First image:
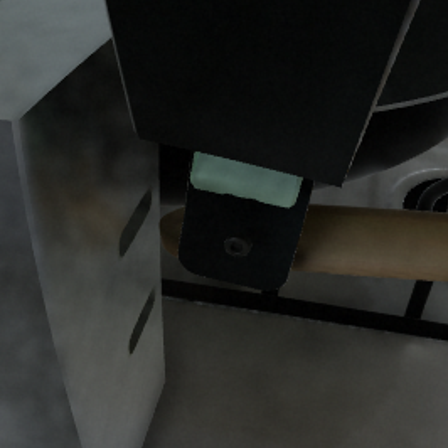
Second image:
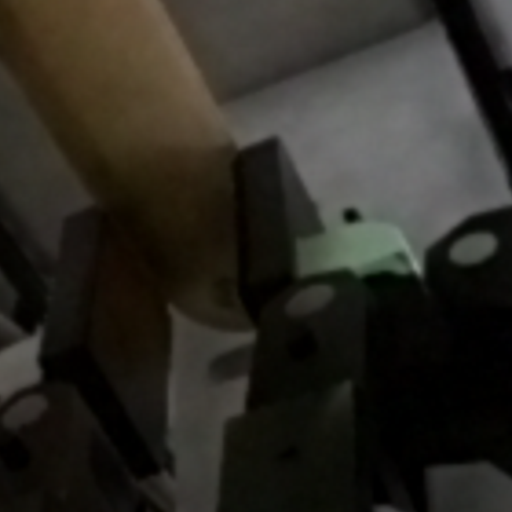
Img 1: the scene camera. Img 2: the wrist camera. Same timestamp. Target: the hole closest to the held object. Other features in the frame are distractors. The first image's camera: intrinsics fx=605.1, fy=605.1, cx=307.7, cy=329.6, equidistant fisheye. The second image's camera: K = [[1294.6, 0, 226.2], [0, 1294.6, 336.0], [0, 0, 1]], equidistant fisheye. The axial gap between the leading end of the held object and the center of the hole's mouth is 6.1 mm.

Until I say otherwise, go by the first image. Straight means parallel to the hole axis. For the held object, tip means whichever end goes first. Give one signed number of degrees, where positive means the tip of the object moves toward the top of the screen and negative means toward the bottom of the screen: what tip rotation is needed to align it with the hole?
8.2
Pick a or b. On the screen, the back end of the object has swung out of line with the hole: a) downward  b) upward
b
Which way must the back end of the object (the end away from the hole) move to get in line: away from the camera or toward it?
Away from the camera
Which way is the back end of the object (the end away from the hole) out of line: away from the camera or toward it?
Toward it
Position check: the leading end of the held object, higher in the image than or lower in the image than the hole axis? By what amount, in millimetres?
lower, 1 mm
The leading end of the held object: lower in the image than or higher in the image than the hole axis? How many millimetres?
lower, 1 mm
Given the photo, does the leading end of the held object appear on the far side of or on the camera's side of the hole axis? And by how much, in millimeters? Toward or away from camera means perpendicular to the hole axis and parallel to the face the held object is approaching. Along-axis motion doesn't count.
far side, 2 mm
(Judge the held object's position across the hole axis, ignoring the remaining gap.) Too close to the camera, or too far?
Too far.
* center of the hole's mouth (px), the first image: (136, 221)
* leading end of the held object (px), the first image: (162, 229)
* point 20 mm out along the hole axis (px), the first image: (221, 237)
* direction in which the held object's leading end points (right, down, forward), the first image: [-0.99, -0.07, 0.12]
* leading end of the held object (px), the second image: (251, 316)
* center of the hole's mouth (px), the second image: (272, 350)
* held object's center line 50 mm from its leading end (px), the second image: (101, 78)
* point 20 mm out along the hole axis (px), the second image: (219, 252)
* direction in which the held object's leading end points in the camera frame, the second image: [0.38, 0.57, 0.73]
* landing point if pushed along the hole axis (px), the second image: (267, 345)
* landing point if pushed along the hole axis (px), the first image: (137, 225)
